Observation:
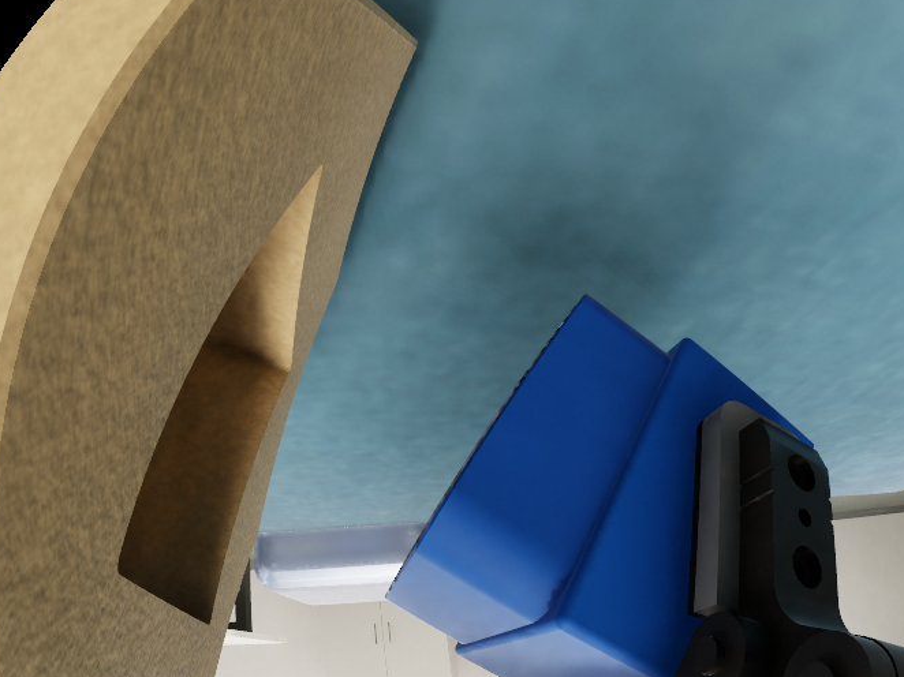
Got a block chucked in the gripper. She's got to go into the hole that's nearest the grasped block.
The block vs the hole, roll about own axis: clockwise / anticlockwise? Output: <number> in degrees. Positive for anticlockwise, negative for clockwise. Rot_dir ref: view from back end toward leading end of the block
0
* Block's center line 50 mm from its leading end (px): (666, 579)
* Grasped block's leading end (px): (471, 453)
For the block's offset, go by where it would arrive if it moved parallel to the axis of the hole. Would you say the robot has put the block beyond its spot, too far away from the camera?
Yes
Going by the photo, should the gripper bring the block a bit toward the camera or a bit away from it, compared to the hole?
A bit toward the camera, 6.6 mm.
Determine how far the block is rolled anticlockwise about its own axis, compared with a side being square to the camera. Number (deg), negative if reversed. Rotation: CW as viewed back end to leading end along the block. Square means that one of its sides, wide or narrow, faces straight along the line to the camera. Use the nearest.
-28
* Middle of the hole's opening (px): (234, 424)
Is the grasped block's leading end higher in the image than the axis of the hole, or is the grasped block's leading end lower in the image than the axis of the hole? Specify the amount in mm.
Higher, 8.5 mm
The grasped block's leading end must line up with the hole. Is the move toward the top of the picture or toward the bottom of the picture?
Down
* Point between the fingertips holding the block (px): (651, 490)
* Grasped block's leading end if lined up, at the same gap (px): (465, 497)
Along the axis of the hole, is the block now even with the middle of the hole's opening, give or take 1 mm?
No
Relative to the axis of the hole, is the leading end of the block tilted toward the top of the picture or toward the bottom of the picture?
Up
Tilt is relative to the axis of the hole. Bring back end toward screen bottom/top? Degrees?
Toward screen top, 15°
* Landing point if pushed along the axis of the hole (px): (255, 381)
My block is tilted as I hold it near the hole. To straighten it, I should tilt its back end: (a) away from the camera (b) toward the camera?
a
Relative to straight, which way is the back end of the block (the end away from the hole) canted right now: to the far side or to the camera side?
Camera side
